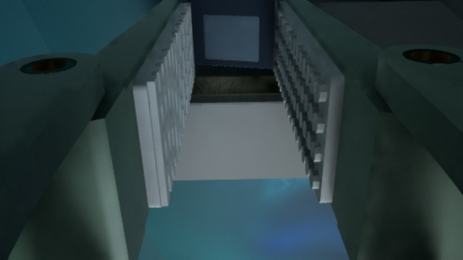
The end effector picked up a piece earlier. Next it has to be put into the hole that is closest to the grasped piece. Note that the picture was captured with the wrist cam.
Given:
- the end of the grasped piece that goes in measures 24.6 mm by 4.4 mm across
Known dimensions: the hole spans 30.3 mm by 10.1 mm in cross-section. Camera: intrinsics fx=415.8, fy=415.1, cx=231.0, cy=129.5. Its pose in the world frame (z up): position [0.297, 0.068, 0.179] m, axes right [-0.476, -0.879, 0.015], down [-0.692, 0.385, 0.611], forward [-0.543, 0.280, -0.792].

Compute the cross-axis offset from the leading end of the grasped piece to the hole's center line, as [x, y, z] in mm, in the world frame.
[-0.3, -0.6, -0.4]
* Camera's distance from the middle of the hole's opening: 12.9 cm
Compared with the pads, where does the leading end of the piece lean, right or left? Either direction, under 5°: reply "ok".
ok
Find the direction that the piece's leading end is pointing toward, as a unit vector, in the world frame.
[-0.87, 0.45, 0.20]
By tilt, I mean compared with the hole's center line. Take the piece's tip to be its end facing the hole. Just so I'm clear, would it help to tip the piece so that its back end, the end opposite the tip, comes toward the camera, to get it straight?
Yes
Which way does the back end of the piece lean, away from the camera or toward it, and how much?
Away from the camera, 11 degrees.
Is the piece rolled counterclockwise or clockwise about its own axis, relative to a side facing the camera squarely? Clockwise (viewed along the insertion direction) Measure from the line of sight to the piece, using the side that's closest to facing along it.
Clockwise
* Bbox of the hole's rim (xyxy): [185, 75, 286, 94]
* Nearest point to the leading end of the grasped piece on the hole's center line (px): (235, 63)
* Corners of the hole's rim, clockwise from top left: (187, 77), (282, 75), (286, 92), (185, 94)
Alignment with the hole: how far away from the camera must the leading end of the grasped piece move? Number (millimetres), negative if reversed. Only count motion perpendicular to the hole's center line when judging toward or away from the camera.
0.4
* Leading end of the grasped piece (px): (233, 64)
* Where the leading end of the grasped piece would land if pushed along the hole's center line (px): (233, 85)
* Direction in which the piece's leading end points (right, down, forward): [0.02, 0.90, 0.44]
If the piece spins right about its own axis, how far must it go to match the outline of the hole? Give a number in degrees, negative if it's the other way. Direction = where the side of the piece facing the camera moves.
15
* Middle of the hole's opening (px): (235, 85)
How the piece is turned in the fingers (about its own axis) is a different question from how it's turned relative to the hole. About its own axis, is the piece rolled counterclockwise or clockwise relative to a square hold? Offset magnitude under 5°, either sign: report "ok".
Clockwise
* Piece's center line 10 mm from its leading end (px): (232, 30)
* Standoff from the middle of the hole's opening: 7.4 mm
